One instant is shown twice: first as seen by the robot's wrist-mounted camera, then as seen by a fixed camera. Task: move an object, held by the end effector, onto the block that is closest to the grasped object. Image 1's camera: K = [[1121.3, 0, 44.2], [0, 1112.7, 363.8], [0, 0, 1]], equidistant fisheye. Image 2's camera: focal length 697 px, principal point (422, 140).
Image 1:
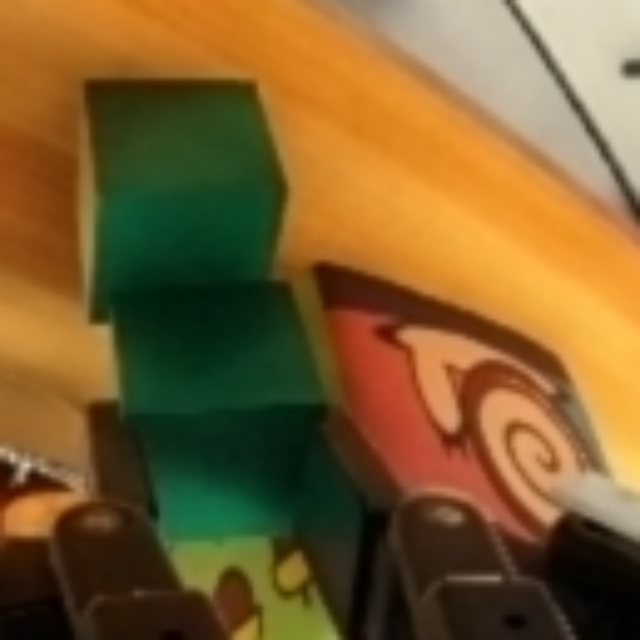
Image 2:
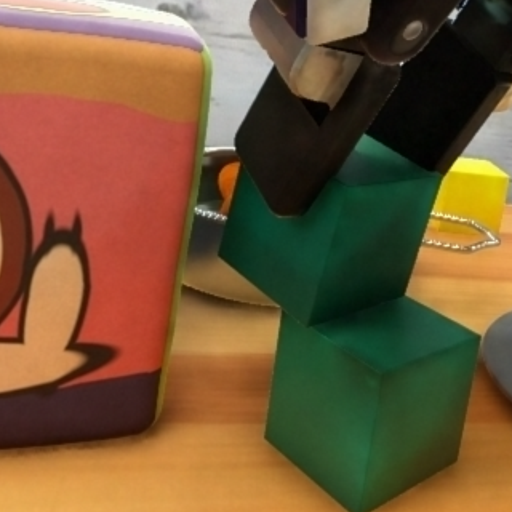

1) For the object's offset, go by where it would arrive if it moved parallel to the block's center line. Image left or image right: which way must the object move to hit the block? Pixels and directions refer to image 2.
Image right

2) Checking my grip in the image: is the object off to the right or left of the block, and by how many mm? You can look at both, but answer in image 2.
Left, 15.8 mm

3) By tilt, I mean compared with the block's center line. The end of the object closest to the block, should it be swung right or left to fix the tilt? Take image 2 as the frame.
It should be swung right.

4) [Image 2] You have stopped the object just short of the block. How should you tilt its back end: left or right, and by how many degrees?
Left, 7°

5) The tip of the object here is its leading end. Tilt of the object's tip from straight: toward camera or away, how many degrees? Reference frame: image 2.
Away, 6°

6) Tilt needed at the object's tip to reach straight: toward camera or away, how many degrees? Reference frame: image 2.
Toward, 6°

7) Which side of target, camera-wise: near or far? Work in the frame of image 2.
Far.

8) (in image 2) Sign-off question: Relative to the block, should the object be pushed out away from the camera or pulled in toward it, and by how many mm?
In toward the camera, 10.3 mm

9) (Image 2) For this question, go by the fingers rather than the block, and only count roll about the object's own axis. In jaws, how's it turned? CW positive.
-5°

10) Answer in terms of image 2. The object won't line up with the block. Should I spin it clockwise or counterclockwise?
Spin it 4° clockwise.

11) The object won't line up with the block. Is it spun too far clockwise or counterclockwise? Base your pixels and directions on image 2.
It's spun 4° too far counterclockwise.
